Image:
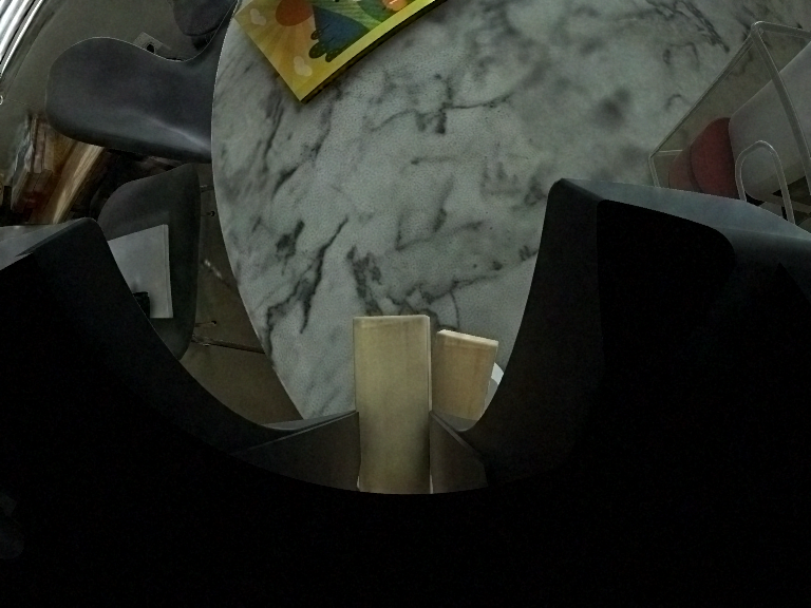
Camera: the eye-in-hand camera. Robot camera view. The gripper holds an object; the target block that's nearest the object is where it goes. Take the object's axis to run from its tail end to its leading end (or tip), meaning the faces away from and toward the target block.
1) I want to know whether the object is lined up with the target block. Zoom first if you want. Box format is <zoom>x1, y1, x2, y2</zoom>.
<zoom>170, 208, 570, 608</zoom>
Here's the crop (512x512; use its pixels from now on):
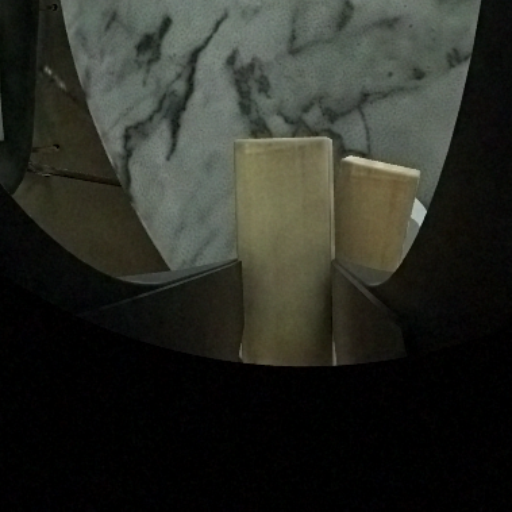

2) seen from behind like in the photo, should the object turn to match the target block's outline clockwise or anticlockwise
clockwise

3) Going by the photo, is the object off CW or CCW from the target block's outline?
It's off 13° CCW.

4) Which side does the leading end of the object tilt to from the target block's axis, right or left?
left

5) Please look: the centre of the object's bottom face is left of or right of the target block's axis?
left

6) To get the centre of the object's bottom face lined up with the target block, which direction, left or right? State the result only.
right

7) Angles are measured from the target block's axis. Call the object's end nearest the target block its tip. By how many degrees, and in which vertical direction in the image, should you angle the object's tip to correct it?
5° up

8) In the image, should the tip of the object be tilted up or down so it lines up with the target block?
up

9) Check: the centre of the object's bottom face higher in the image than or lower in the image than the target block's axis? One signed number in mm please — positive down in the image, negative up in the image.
-8.1

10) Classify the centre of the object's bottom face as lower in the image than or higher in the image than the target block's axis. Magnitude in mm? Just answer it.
higher, 8.1 mm

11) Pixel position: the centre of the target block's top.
x=353, y=282

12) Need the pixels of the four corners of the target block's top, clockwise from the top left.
x=339, y=157, x=420, y=174, x=365, y=389, x=295, y=369

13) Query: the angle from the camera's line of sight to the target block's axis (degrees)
22°

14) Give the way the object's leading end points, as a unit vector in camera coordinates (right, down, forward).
[0.13, 0.07, 0.99]

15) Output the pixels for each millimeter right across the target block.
3.1

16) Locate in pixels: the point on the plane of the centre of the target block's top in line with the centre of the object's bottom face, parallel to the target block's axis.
x=310, y=255

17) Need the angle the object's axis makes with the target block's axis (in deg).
11°
